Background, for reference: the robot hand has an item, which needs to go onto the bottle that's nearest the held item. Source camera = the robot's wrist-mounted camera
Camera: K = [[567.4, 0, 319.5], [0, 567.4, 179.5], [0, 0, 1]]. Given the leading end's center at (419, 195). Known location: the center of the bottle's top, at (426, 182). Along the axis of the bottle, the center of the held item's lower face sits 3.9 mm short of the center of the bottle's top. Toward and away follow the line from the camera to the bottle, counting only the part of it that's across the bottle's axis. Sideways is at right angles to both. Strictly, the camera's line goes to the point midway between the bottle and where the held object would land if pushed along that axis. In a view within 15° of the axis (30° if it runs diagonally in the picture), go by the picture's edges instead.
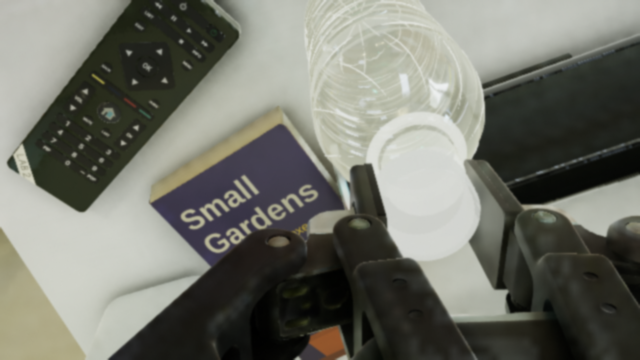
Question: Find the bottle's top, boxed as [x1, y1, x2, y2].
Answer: [386, 146, 466, 215]
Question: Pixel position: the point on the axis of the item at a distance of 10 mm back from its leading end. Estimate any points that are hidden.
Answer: (426, 211)
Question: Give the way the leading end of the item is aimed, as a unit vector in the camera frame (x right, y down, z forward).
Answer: [-0.02, -0.40, 0.92]
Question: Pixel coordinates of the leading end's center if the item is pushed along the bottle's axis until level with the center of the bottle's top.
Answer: (417, 189)
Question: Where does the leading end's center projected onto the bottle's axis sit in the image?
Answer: (429, 189)
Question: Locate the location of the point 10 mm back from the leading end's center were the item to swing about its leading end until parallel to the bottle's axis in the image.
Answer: (427, 215)
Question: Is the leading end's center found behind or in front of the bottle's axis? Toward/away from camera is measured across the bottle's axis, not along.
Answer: behind
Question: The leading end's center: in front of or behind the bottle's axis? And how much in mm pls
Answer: behind, 1.0 mm
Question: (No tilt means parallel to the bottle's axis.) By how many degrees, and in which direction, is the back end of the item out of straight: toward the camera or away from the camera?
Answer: 7°, toward the camera
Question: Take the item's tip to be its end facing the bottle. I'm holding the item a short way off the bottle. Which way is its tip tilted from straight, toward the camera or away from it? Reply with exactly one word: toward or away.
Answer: away
